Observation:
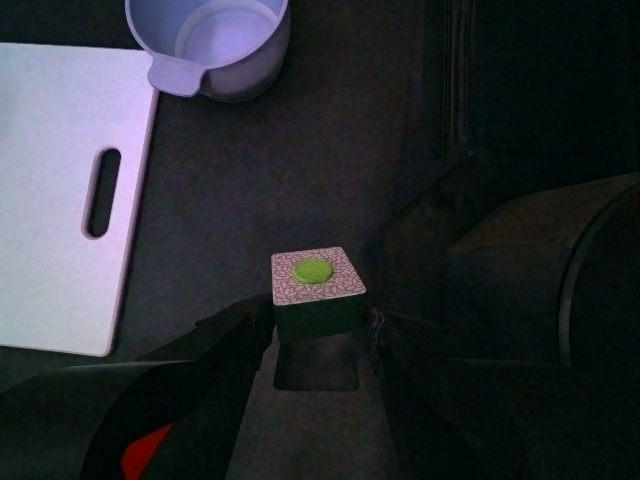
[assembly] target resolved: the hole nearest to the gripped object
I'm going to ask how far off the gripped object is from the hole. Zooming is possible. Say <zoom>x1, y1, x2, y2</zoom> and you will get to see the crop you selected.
<zoom>170, 240, 390, 460</zoom>
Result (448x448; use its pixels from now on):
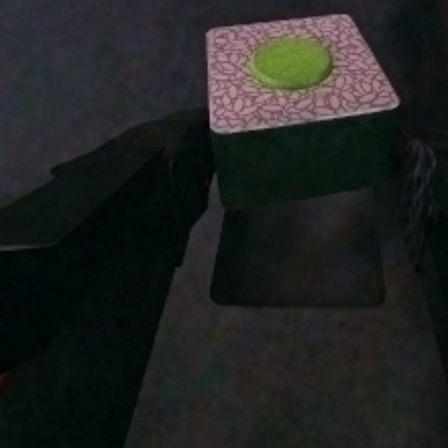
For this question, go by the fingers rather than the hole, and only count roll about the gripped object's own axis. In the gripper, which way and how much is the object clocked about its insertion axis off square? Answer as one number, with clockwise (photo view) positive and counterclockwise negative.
-12.3°
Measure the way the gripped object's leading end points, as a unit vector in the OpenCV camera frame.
[0.01, 0.89, 0.47]
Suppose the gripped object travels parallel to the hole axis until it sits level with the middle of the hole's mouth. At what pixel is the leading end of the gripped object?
(298, 211)
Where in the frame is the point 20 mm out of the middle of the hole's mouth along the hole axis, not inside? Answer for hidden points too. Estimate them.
(297, 170)
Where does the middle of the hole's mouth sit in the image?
(299, 222)
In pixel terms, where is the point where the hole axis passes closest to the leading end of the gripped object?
(296, 144)
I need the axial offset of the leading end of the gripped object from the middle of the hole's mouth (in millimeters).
29
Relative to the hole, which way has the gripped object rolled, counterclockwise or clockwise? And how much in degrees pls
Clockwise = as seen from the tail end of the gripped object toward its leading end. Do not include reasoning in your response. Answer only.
12.9° counterclockwise
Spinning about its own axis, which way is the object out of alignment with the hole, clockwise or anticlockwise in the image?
It's out anticlockwise.
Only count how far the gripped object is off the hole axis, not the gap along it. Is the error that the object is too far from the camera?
Yes
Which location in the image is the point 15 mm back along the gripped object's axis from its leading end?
(293, 84)
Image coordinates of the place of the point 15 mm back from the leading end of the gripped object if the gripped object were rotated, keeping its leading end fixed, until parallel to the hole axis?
(292, 85)
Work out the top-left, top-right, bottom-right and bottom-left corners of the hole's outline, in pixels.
(234, 160), (368, 160), (389, 308), (206, 307)
